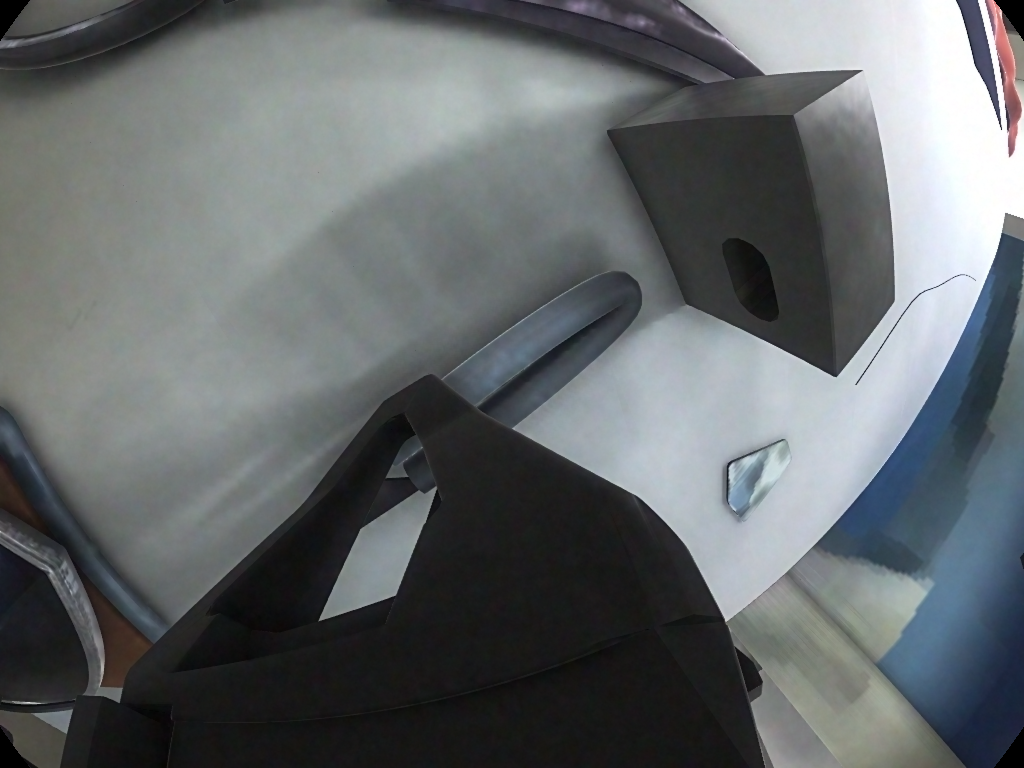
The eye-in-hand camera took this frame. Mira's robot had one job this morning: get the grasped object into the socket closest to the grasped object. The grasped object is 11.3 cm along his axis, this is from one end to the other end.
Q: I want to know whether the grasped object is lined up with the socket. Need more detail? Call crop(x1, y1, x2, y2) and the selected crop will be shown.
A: crop(430, 0, 950, 520)
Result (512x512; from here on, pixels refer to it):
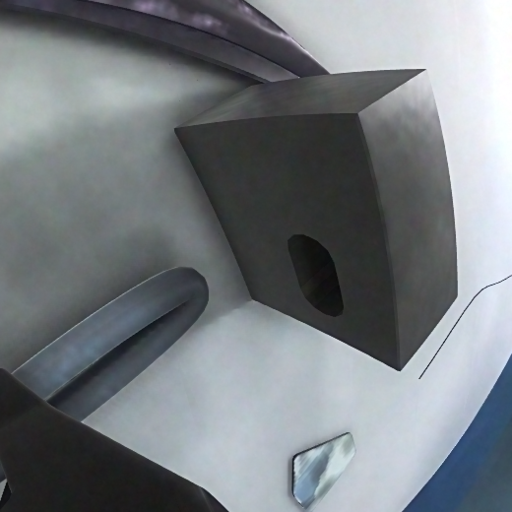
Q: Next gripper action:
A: Swing the grasped object's back end 4.1 degrees further from the camera, pivoting on its leading end. Move the grasped object 17.4 mm toward the bottom of the picture and 8.3 mm nearer to the camera. Then slide it straight in.
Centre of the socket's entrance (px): (316, 276)
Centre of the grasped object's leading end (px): (202, 279)
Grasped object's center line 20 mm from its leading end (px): (141, 325)
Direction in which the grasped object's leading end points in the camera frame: [0.79, -0.61, 0.07]
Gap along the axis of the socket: 21.6 mm
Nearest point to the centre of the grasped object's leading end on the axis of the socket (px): (258, 328)
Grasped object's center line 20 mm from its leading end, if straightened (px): (141, 327)
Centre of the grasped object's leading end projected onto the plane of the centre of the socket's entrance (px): (260, 234)
